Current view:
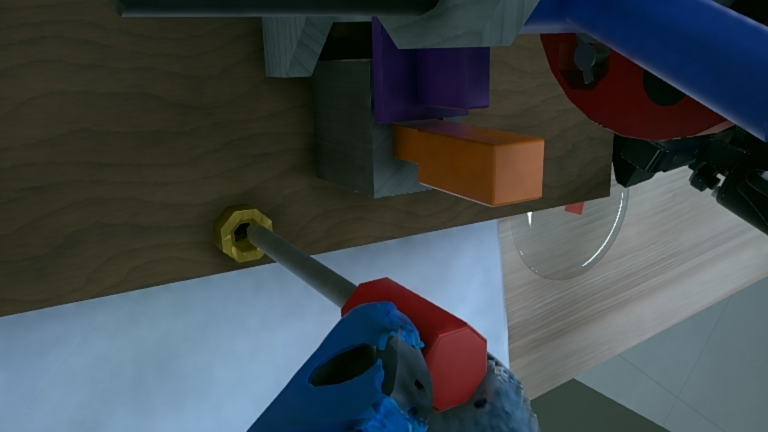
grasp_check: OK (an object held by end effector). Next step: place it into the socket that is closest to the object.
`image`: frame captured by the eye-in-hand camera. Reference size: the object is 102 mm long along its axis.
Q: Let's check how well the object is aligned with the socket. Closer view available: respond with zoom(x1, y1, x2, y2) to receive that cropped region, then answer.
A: zoom(190, 190, 290, 290)
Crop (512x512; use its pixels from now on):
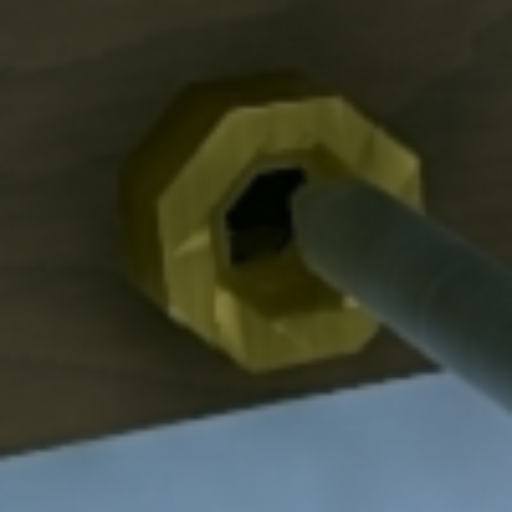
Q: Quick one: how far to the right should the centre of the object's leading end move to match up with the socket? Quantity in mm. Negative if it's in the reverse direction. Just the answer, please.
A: -0.4
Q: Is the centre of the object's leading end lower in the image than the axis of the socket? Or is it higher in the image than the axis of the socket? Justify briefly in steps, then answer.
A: Leading end at (306, 201), socket at (295, 233)
Gap along the axis ≈ 1.1 mm
Pushed straight in, it lands at (299, 197)
Its miss has a component of 35.8 px toward the top of the picture
Scale that way ≈ 16.54 px/mm
Offset = 35.8 / 16.54 = 2.2 mm
So: Higher
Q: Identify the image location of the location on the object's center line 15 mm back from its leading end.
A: (398, 264)
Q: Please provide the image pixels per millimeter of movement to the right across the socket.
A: 16.7
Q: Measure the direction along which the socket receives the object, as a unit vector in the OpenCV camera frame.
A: [-0.51, -0.20, 0.84]
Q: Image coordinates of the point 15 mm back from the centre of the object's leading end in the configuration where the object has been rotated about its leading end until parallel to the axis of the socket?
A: (397, 262)
